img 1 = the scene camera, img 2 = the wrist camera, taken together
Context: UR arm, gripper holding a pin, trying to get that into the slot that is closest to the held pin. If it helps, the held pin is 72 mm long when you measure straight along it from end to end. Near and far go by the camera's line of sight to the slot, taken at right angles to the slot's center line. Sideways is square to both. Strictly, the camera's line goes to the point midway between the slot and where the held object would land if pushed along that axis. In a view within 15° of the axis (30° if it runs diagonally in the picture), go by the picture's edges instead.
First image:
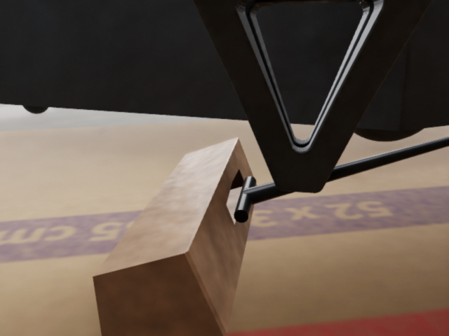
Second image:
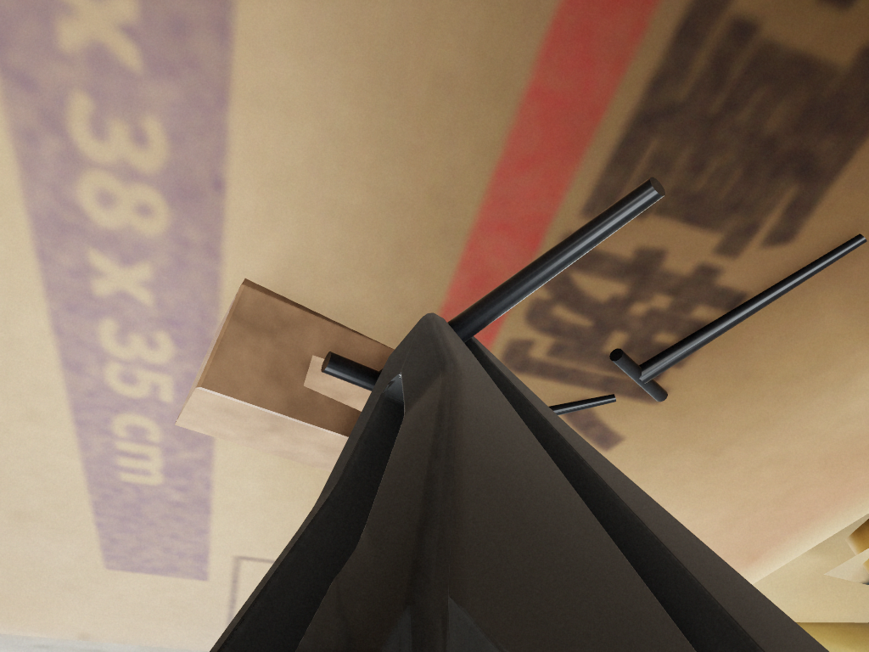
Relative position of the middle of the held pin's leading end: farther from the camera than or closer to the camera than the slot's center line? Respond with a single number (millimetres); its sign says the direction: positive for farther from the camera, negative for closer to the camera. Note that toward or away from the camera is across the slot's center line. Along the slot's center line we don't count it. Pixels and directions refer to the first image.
0

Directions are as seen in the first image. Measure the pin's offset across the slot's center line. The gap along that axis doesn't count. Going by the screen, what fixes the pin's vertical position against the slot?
Bring it higher

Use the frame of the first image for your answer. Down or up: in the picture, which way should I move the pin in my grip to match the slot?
up
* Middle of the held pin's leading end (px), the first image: (239, 199)
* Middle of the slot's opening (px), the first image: (237, 194)
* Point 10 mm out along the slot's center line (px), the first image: (263, 186)
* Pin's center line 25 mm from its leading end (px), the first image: (308, 180)
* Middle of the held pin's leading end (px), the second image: (379, 388)
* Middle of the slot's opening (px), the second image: (373, 395)
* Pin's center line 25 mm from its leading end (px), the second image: (440, 344)
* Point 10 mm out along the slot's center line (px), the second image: (395, 380)
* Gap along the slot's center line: 0 mm
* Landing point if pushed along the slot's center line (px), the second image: (378, 388)
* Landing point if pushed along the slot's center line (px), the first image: (238, 199)
